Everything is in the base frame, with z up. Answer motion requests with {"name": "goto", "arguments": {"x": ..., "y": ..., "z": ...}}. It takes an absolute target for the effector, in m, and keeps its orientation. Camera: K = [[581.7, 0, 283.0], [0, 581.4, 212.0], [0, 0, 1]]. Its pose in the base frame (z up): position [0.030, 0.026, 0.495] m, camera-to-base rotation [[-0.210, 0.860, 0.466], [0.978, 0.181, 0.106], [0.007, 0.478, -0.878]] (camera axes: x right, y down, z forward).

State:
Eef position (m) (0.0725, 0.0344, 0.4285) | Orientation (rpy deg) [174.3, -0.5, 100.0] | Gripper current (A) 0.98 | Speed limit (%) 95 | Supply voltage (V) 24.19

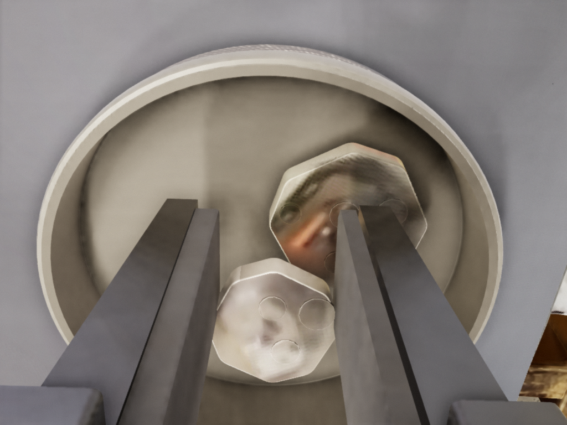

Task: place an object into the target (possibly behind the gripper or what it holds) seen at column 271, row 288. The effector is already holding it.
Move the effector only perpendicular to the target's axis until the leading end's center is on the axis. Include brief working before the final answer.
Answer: Now at (0.0725, 0.0344, 0.4285)
Move by (-0.0006, -0.0005, 0.0000)
x: 0.0725 - 0.0006 = 0.0719
y: 0.0344 - 0.0005 = 0.0339
z: 0.4285 + 0.0000 = 0.4285
Answer: {"name": "goto", "arguments": {"x": 0.0719, "y": 0.0339, "z": 0.4285}}
